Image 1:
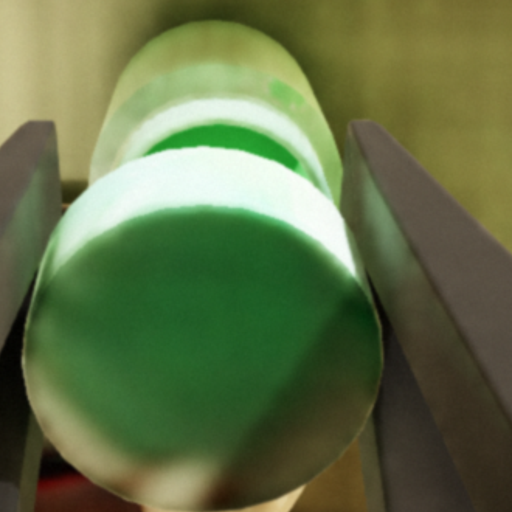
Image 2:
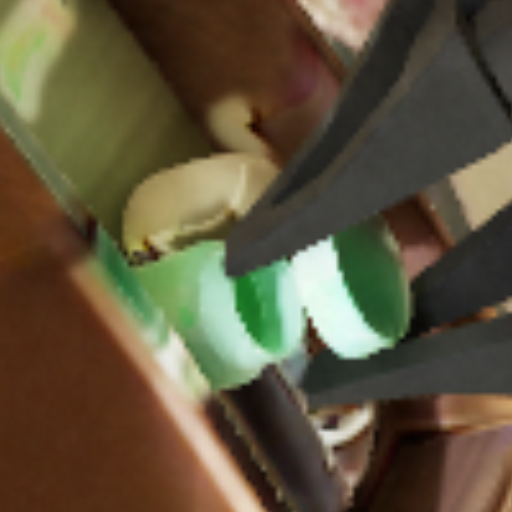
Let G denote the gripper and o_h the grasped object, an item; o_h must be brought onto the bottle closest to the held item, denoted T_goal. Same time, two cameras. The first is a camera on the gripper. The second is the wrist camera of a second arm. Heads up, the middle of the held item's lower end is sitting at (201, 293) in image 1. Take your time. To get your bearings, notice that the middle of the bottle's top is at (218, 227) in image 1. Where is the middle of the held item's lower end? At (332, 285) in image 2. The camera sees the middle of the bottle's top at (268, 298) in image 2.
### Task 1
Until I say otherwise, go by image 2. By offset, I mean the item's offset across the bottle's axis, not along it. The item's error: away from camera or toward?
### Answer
Away from the camera.
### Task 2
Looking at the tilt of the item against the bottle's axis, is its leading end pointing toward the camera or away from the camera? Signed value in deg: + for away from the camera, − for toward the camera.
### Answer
-8
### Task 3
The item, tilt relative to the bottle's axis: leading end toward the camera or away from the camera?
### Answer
Toward
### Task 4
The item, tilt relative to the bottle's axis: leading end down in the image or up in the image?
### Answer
Down
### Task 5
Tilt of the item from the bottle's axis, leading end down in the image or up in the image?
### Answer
Down
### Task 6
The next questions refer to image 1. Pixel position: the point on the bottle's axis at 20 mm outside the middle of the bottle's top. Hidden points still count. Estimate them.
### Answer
(221, 304)
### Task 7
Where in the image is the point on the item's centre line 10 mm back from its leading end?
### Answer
(203, 360)
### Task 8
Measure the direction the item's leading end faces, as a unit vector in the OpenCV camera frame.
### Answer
[-0.01, -0.28, 0.96]
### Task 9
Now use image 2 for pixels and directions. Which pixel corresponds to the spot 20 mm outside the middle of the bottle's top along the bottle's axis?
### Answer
(336, 275)
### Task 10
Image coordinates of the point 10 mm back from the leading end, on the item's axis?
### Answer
(369, 268)
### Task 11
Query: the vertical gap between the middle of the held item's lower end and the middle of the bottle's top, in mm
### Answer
18 mm
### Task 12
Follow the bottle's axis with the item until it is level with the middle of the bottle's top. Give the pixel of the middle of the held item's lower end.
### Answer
(273, 304)
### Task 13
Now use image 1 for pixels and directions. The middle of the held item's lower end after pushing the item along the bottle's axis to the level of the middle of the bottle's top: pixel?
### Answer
(201, 227)
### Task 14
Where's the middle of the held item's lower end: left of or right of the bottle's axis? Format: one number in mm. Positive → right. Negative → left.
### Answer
-2
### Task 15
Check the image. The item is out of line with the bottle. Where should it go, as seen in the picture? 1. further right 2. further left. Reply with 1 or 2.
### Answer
1
